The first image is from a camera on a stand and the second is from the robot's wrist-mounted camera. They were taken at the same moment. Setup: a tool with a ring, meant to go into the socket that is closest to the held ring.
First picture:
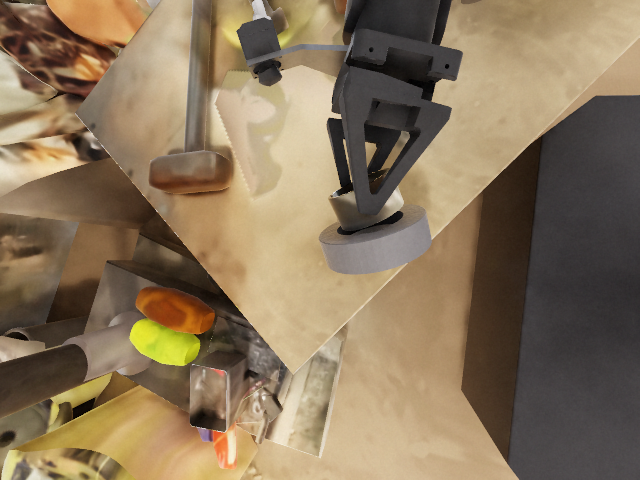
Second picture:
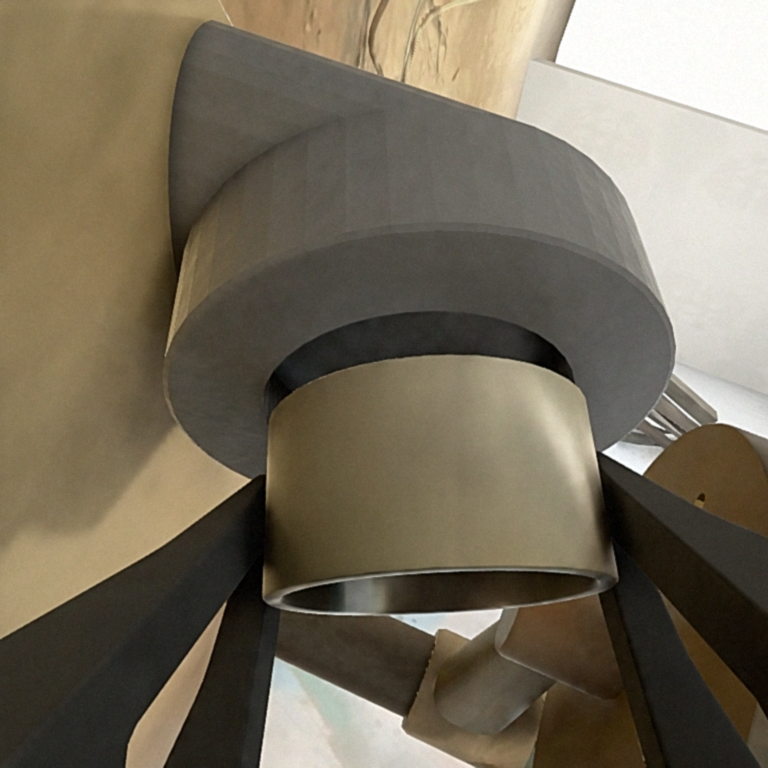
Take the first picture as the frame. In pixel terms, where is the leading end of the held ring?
x=371, y=215
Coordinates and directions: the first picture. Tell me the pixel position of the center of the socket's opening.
x=369, y=221
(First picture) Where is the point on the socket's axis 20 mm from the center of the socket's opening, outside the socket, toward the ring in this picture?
x=363, y=199
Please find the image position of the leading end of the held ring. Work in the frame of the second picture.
x=426, y=425
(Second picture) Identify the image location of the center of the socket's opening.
x=417, y=410
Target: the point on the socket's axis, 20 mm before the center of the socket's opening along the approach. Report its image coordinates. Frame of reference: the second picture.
x=425, y=509
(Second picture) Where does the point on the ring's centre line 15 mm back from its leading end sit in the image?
x=432, y=507
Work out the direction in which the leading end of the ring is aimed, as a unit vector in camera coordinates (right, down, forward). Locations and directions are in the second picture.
[-0.04, -0.91, 0.42]
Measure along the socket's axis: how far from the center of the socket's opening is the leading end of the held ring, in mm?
5.4 mm
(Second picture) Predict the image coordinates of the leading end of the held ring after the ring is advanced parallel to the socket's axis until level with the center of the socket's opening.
x=423, y=399
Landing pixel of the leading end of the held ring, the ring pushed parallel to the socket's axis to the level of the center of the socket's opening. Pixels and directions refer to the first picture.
x=373, y=220
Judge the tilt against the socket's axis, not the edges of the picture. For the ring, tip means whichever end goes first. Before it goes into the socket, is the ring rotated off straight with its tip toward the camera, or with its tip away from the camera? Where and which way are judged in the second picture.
It's rotated with its tip toward the camera.
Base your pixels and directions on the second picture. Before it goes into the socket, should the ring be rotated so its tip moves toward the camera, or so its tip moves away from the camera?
It should be rotated so its tip moves away from the camera.
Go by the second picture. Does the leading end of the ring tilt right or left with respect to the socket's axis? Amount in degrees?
0.6 degrees right
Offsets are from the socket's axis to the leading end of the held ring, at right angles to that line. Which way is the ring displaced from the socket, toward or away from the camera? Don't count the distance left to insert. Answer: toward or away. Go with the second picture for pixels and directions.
toward
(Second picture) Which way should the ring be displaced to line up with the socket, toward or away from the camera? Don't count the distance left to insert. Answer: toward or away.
away
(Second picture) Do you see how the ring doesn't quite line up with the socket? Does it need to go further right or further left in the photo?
It needs to go further left.
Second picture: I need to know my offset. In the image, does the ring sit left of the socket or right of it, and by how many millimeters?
Right of it, 1.3 mm
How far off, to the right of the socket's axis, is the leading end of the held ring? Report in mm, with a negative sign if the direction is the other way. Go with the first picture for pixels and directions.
+3.8
